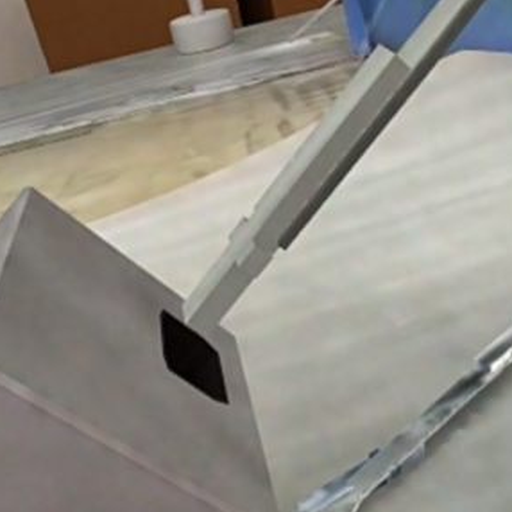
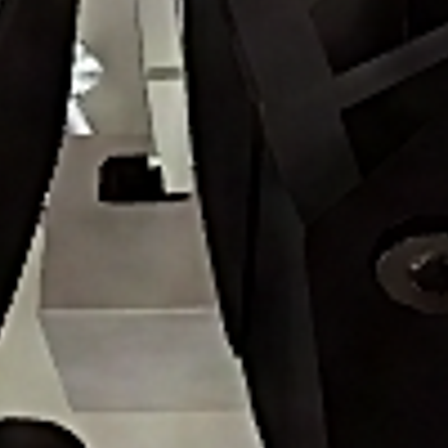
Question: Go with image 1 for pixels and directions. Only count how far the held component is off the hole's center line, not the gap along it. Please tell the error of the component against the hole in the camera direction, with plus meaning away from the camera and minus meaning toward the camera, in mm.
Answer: -7 mm

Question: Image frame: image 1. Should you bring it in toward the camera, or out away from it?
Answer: Out away from it

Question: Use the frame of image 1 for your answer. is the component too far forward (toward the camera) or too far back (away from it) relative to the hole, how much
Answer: too far forward, 7 mm

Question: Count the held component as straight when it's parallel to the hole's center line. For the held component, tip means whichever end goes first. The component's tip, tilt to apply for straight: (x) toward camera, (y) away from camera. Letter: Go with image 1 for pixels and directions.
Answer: x

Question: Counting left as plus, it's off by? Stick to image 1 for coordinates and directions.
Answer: 3 mm

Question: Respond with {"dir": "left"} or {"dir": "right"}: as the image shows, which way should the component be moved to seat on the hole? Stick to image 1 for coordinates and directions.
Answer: {"dir": "right"}

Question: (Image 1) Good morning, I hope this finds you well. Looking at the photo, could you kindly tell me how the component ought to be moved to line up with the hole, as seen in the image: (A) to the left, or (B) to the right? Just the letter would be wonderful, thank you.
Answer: B

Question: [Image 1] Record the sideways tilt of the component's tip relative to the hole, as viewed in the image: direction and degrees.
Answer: Right, 5°

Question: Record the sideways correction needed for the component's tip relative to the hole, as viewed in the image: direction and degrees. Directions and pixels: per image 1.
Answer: Left, 5°

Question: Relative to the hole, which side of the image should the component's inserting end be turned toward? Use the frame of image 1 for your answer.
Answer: Left
